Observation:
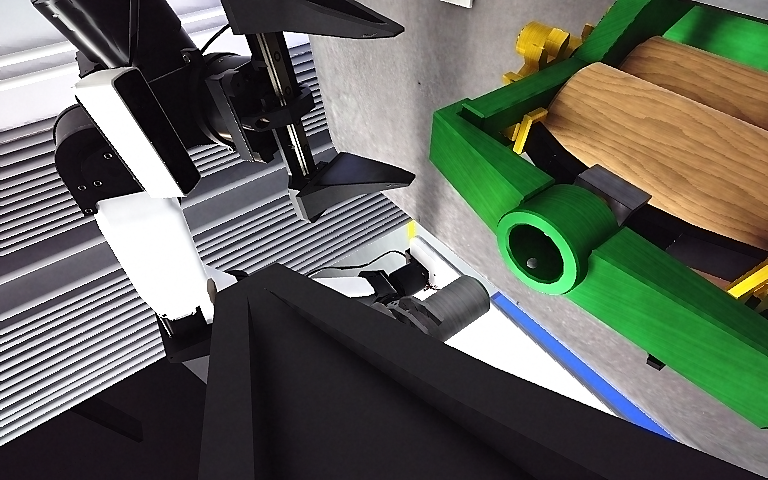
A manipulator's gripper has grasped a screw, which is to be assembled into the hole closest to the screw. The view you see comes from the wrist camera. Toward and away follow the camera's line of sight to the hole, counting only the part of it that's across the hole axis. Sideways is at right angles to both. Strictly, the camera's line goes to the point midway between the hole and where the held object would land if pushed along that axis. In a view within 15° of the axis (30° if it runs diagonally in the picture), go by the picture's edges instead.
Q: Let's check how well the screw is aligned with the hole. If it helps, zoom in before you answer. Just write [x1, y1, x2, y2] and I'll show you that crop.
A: [360, 160, 640, 440]
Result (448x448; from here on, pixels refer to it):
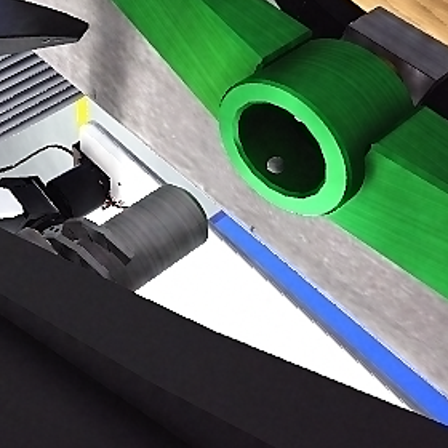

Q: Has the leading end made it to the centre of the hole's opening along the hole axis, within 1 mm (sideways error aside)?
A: no

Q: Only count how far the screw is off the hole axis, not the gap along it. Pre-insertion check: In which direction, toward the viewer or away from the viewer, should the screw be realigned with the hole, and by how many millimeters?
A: Away from the viewer, 2.9 mm

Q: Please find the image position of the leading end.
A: x=189, y=209

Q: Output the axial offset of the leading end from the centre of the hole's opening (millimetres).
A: 24.5

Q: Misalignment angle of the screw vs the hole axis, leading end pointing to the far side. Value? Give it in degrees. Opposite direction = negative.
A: -1.2

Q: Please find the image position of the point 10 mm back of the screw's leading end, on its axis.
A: x=144, y=239

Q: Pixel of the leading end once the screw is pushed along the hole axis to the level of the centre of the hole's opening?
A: x=283, y=144

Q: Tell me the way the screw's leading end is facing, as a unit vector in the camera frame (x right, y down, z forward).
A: [0.83, -0.45, 0.32]

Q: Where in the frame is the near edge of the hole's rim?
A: x=306, y=129

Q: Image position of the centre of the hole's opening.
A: x=275, y=150

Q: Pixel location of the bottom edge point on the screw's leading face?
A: x=210, y=238
